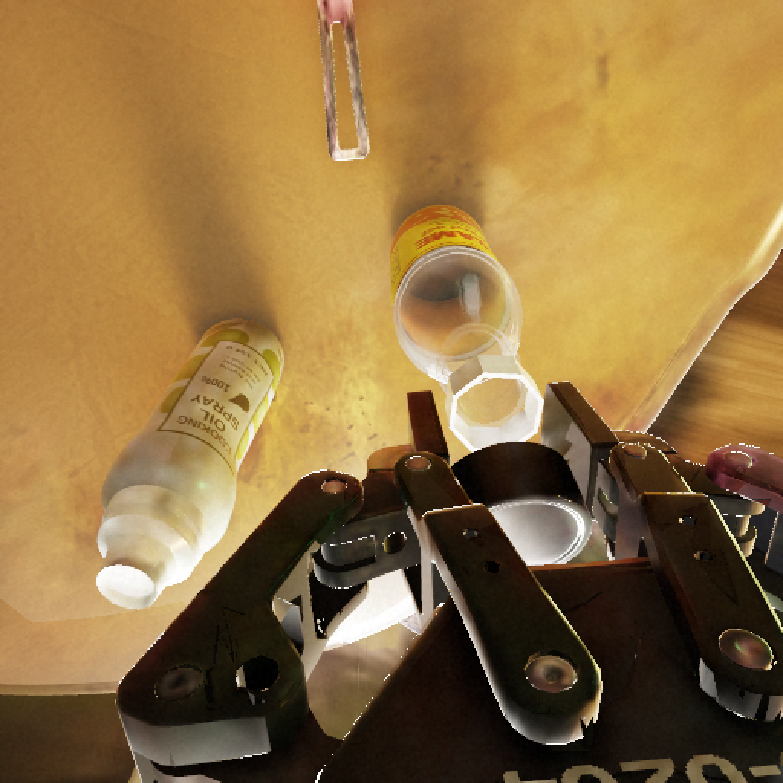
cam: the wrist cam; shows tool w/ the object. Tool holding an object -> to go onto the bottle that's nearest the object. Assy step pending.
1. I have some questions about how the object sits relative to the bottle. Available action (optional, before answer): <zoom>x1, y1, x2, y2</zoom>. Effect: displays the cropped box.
<zoom>360, 310, 650, 600</zoom>
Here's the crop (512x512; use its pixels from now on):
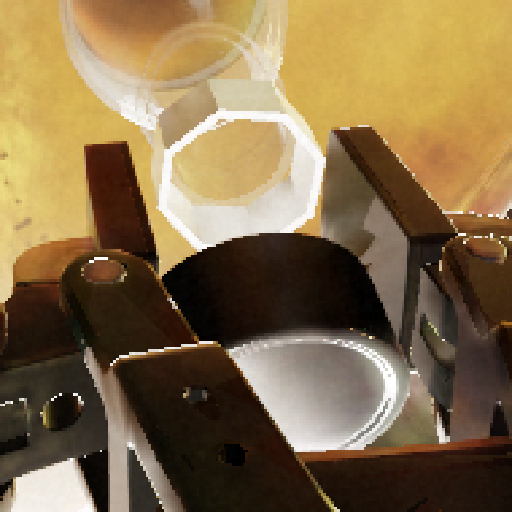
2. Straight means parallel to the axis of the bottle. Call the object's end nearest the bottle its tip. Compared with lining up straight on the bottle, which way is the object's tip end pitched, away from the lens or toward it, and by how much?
Toward the lens, 14.7°
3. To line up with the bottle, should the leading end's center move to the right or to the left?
right
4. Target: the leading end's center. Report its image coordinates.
(252, 312)
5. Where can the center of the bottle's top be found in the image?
(241, 183)
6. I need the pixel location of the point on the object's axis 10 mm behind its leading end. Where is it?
(268, 368)
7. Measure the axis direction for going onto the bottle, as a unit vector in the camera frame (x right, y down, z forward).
[-0.02, -0.46, 0.89]
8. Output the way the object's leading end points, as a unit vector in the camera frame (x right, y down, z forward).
[-0.08, -0.66, 0.74]
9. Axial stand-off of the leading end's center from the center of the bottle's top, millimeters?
35.9 mm
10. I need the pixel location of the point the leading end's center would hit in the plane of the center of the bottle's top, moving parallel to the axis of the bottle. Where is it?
(215, 189)
